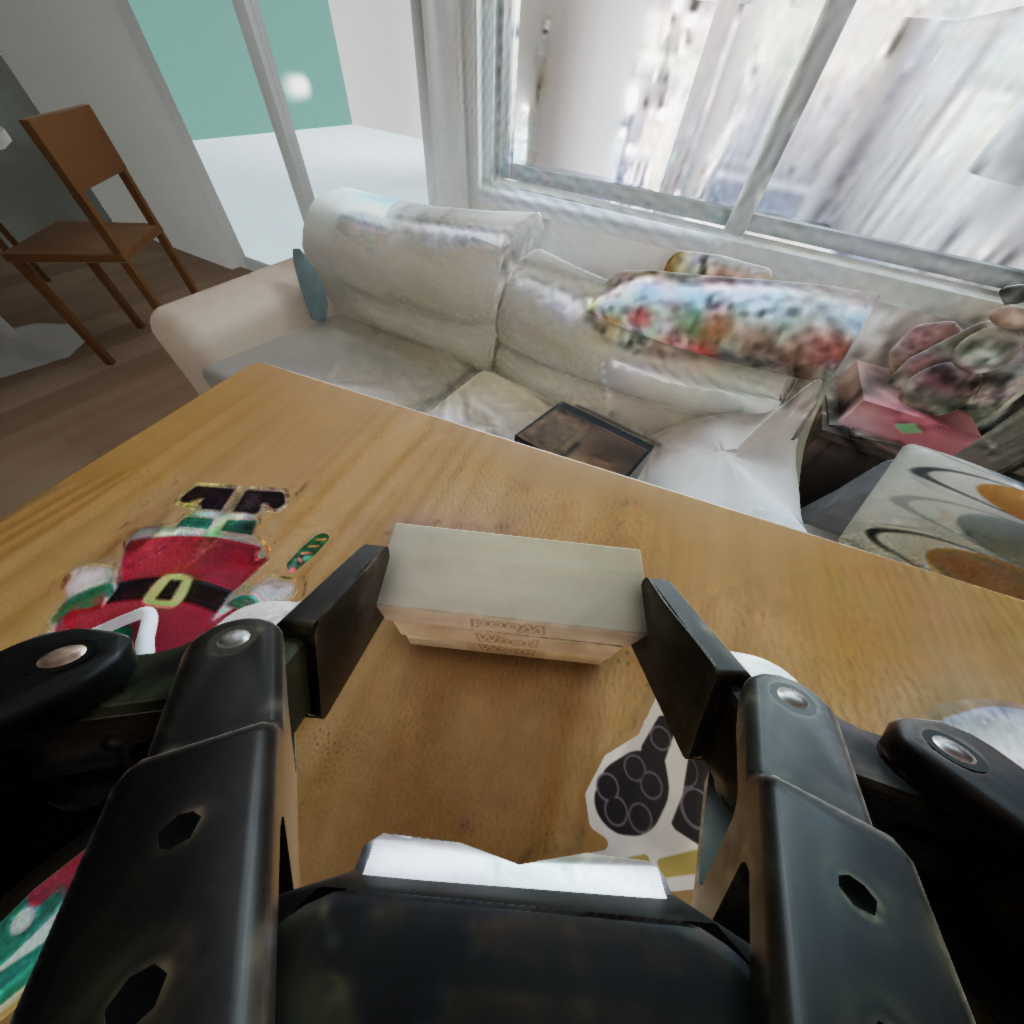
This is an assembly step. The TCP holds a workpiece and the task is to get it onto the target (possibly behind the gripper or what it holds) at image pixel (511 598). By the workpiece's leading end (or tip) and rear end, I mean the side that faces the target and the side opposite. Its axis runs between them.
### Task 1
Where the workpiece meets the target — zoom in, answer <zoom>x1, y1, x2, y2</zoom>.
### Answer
<zoom>220, 370, 700, 850</zoom>
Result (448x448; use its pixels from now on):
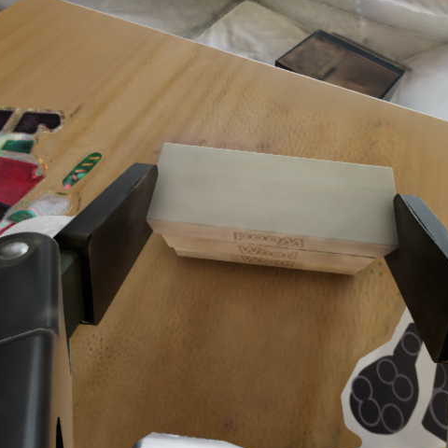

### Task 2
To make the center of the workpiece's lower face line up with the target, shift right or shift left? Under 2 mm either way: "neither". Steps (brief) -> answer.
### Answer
Leading end at [272, 207], target at [271, 213]
Gap along the axis ≈ 10.0 mm
Pushed straight on, it lands at [270, 219]
Its miss has a component of 0.5 px left
Scale that way ≈ 2.74 px/mm
Offset = 0.5 / 2.74 = 0.2 mm
Final answer: neither

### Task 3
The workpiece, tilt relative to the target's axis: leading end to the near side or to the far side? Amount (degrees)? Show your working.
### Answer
If it were straight, the workpiece would be seen about 24° from end-on
It's seen about 20° from end-on
Its rear end leans 24 - 20 = 4° to the near side, so its leading end points to the far side
Final answer: 4 degrees to the far side

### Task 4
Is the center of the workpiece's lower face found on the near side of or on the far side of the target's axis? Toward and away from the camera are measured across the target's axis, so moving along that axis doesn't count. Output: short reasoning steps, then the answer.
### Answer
Leading end at [272, 207], target at [271, 213]
Gap along the axis ≈ 10.0 mm
Pushed straight on, it lands at [270, 219]
Its miss has a component of 6.0 px to the near side
Scale that way ≈ 2.61 px/mm
Offset = 6.0 / 2.61 = 2.3 mm
Final answer: near side

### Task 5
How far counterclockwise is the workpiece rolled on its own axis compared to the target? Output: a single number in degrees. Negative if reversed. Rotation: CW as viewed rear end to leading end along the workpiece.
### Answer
0

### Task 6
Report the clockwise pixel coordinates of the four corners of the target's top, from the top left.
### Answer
[178, 172], [370, 194], [376, 259], [159, 234]

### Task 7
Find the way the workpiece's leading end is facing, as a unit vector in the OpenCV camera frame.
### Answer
[-0.07, 0.54, 0.84]

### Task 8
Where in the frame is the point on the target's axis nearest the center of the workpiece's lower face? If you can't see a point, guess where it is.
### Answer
[273, 201]

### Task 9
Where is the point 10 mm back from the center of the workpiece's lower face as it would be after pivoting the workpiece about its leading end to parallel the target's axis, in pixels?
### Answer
[274, 194]

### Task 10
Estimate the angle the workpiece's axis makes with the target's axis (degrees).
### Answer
4
